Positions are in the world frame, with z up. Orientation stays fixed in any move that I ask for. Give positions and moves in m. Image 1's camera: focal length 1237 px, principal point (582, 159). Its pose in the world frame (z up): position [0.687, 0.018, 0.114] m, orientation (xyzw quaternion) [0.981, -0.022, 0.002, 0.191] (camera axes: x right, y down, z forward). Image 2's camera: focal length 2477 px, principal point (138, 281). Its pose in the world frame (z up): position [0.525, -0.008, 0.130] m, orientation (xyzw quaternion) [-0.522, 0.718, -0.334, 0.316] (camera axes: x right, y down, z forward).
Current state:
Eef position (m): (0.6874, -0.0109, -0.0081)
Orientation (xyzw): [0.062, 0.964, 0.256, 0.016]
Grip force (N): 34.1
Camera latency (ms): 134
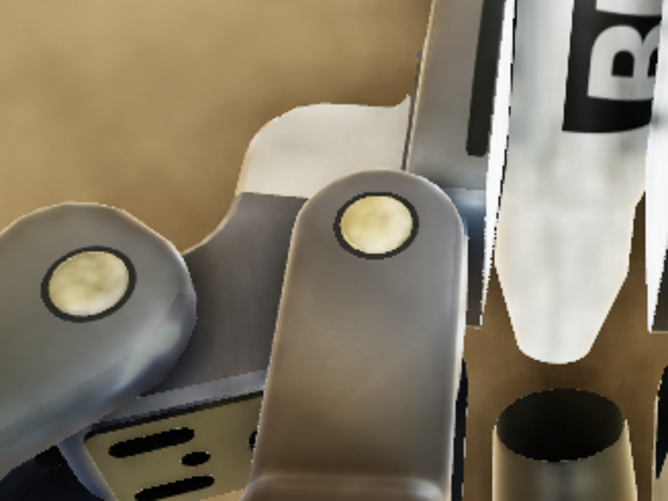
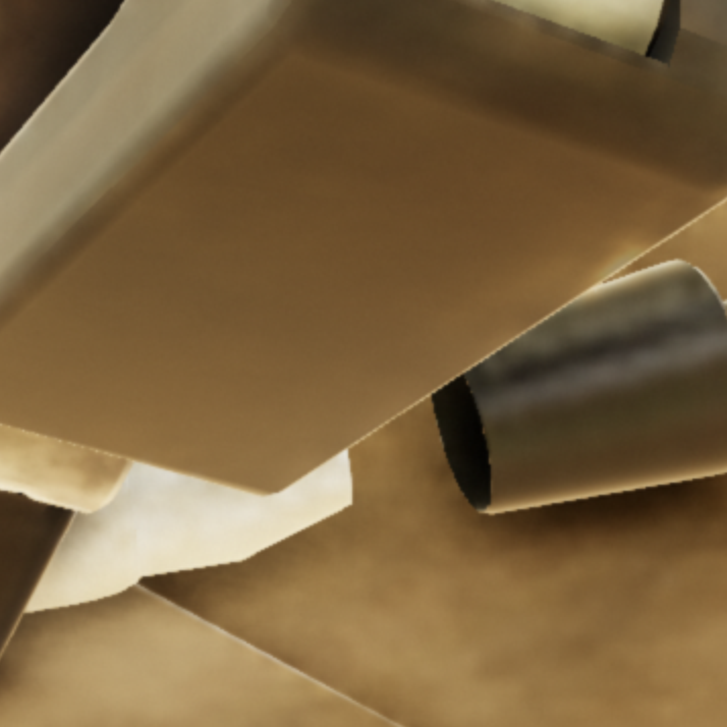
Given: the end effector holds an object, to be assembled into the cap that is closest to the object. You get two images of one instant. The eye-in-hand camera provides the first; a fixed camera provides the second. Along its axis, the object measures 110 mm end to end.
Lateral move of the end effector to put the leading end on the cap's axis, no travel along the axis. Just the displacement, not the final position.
(0.0002, 0.0000, -0.0004)
